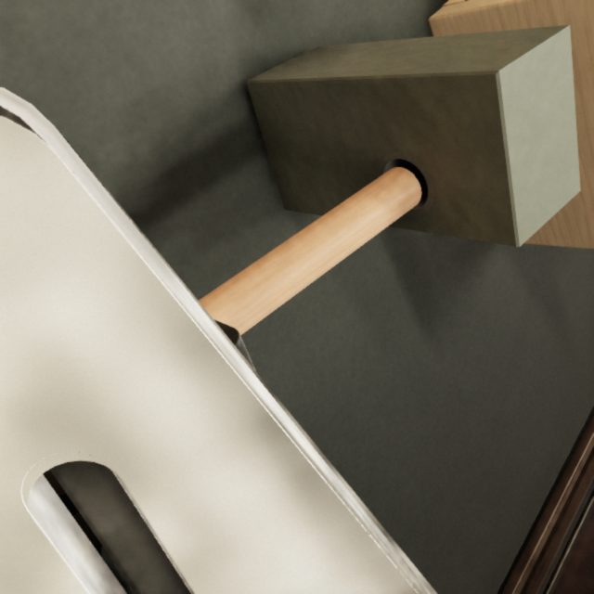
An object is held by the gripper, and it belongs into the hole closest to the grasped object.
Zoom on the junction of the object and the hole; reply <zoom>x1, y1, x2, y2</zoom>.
<zoom>290, 90, 480, 280</zoom>
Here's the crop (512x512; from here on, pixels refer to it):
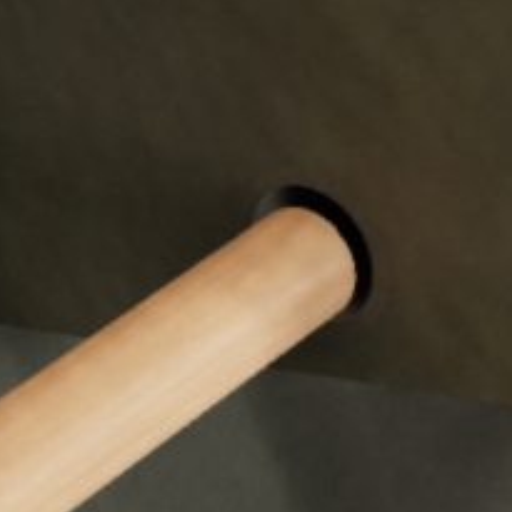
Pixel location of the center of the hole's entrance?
[310, 254]
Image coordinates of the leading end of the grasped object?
[314, 255]
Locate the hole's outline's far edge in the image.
[268, 284]
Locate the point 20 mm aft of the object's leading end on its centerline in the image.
[200, 337]
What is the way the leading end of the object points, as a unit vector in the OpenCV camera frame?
[0.71, -0.53, 0.47]
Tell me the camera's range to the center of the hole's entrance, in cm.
22.2 cm
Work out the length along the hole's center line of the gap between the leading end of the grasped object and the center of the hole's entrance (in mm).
2.0
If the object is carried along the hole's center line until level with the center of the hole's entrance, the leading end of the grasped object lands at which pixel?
[325, 248]
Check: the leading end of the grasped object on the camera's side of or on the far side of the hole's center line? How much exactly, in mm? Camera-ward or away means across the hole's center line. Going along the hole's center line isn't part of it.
2.6 mm to the camera's side
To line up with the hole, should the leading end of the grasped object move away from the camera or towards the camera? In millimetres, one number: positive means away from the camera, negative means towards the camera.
2.6
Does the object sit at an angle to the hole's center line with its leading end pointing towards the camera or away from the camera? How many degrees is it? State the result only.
3° towards
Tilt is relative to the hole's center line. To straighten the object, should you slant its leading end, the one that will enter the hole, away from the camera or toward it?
away
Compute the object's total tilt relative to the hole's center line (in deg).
3
